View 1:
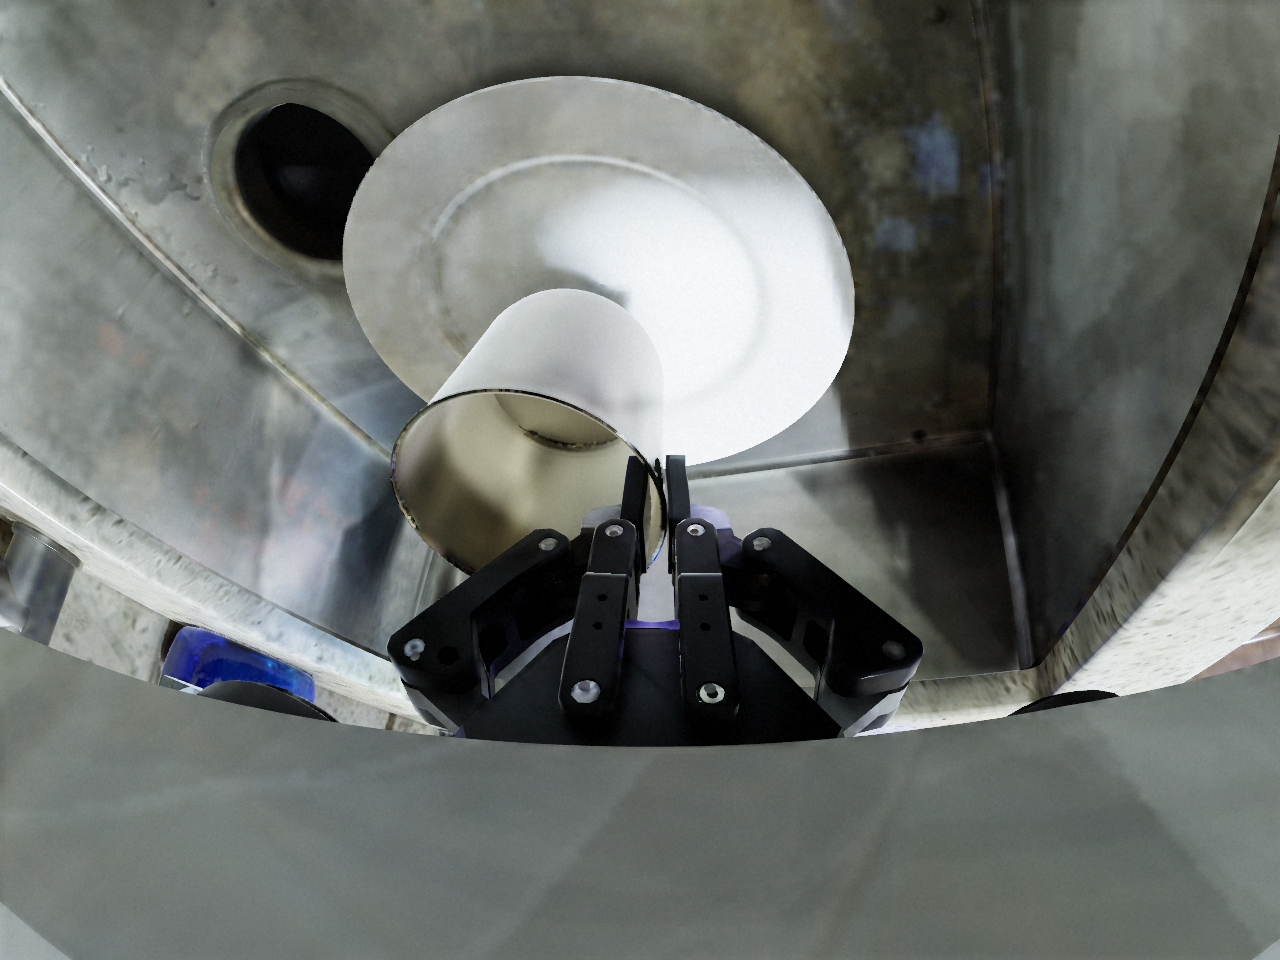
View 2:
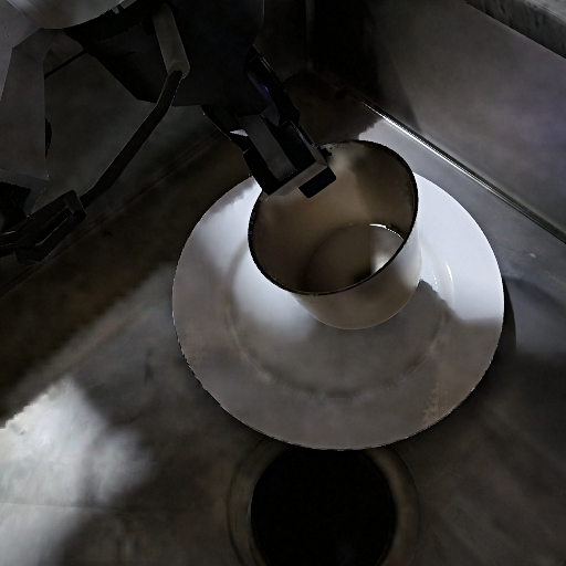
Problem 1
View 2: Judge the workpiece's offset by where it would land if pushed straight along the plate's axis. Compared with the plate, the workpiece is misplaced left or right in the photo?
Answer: Right
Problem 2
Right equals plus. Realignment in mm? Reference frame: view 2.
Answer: -13.2 mm
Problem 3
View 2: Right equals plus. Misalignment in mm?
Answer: 13.2 mm
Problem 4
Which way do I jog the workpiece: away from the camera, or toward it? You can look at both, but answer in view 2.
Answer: toward
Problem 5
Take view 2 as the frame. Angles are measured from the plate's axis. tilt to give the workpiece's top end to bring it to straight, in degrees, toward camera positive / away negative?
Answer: -4°
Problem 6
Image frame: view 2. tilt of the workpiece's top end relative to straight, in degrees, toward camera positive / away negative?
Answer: +4°
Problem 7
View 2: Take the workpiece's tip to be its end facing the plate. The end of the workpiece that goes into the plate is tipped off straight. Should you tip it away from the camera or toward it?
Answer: toward
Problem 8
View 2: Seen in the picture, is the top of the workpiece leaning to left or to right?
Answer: left
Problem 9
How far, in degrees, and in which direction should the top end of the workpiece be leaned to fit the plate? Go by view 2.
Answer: 16° to the right
